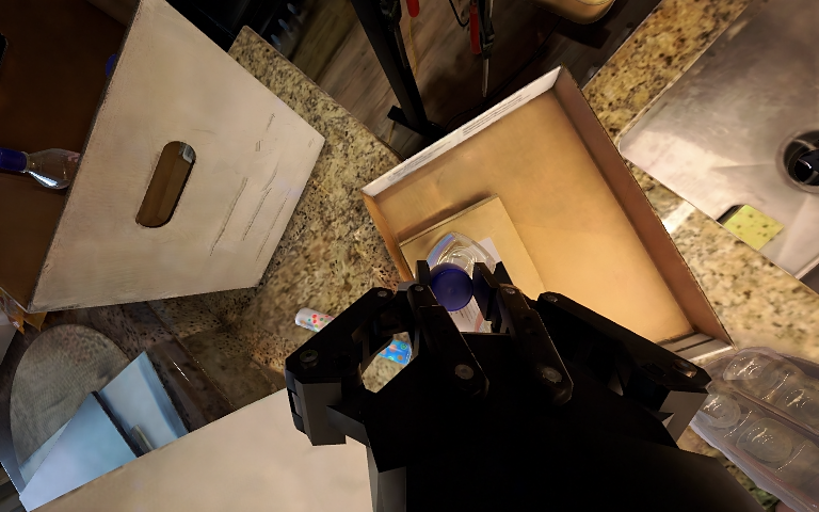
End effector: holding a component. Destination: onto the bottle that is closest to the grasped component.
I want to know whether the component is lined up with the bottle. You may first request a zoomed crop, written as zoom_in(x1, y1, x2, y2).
zoom_in(380, 240, 490, 350)
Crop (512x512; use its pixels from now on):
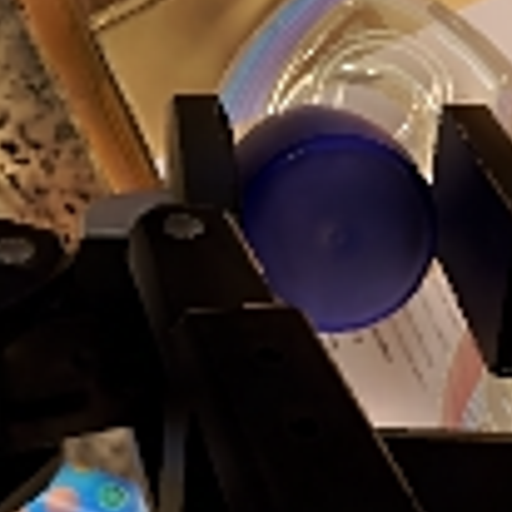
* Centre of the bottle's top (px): x=350, y=152
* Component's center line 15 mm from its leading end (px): x=329, y=224
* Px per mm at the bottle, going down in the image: 5.8
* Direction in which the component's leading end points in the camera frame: [-0.02, -0.16, 0.99]
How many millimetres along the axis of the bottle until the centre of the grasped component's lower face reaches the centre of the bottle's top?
Hard to tell from nearly end-on: roughly 13 to 34 mm. A side view would settle it.
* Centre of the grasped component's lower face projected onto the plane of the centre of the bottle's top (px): x=321, y=182
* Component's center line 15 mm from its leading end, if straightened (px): x=303, y=209
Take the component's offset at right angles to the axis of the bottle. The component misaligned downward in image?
Yes
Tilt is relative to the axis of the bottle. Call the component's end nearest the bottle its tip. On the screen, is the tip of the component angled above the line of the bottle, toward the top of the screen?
Yes
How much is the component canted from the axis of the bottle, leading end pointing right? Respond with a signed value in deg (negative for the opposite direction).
-14
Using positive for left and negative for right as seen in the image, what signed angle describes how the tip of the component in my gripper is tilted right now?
14°
